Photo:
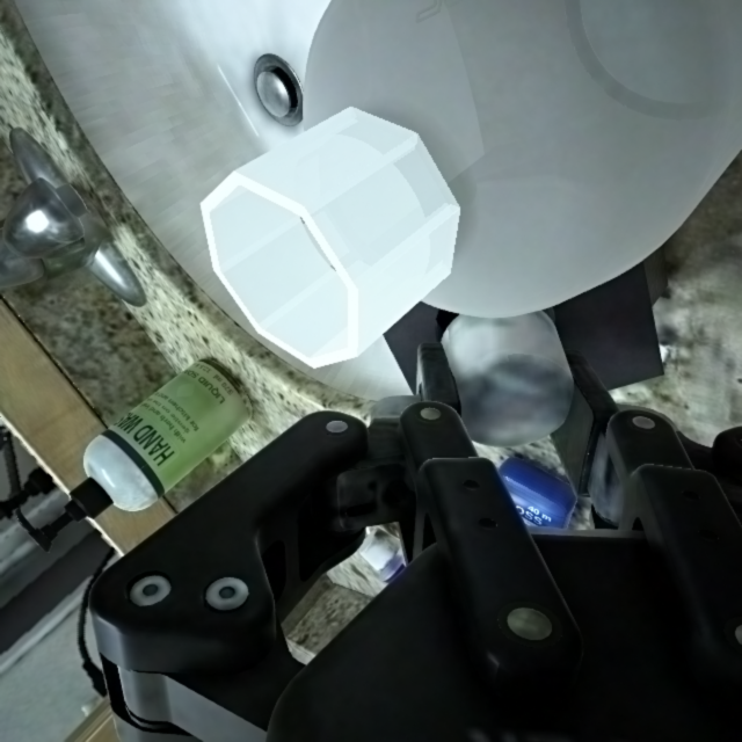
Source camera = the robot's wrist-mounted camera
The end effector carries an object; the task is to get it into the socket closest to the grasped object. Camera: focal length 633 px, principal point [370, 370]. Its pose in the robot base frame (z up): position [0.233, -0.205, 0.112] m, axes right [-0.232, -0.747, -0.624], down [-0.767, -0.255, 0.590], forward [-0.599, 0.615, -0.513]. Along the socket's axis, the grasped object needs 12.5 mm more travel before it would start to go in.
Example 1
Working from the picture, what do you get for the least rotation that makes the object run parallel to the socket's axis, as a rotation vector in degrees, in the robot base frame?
[0, 1, 1]

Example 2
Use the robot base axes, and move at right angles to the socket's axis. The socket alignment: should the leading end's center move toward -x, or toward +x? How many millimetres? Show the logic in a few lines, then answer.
Move to the right ≈ 0.2 mm, along [0.06, -0.78, -0.62]
Move away from the viewer ≈ 1.9 mm, along [-1.00, -0.05, -0.04]
x: 0.2 × 0.06 + 1.9 × -1.0 = -1.9 mm
Answer: -x, 1.9 mm

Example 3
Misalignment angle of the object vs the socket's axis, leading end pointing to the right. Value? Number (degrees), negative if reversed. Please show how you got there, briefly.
Leading end at [498, 348]
20 mm back along its center line: [509, 400]
If it were straight, that would be at [509, 398]
The difference has a component of 0.5 px to the left
At about 4.3 px/mm, that's 0.5 / 4.3 = 0.1 mm
Its rear end leans asin(0.1 / 20) = 0° that way
Answer: 0

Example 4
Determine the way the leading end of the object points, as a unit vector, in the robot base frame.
[0.02, 0.62, -0.79]

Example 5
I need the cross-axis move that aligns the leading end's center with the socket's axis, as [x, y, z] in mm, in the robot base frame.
[-1.9, -0.2, -0.2]

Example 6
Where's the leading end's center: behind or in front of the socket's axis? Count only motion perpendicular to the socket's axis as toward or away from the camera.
in front

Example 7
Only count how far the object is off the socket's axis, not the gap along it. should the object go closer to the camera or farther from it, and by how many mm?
farther from the camera, 1.9 mm

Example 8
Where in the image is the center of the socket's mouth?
[494, 327]

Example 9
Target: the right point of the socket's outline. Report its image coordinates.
[554, 313]

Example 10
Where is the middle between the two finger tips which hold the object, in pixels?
[495, 377]

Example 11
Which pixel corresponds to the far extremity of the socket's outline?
[504, 372]

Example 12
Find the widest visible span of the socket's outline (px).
122 px

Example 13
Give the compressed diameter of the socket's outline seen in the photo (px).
97 px

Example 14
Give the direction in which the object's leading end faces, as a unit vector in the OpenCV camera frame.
[0.02, -0.64, 0.77]

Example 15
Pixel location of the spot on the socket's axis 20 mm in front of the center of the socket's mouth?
[504, 371]

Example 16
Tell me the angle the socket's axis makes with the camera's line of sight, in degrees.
35°

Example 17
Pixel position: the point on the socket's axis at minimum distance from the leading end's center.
[500, 353]

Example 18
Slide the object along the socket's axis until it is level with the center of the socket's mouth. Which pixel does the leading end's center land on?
[492, 321]

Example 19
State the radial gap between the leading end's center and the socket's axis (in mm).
1.9 mm
